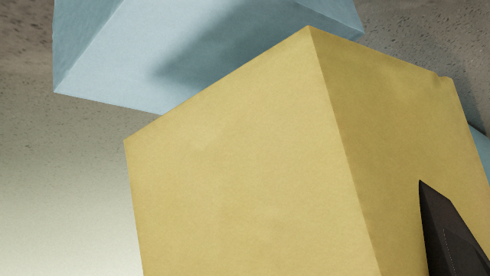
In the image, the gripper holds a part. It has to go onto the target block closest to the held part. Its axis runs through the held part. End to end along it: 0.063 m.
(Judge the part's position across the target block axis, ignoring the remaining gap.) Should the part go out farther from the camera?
Yes
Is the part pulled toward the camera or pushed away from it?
pulled
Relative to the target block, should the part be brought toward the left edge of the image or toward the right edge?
It should be brought toward the left edge.
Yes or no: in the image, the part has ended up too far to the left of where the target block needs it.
No
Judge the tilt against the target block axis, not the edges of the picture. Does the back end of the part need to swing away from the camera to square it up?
No
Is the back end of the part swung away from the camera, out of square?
Yes
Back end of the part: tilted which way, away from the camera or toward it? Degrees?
Away from the camera, 8°
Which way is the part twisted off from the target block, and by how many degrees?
Clockwise, 2°
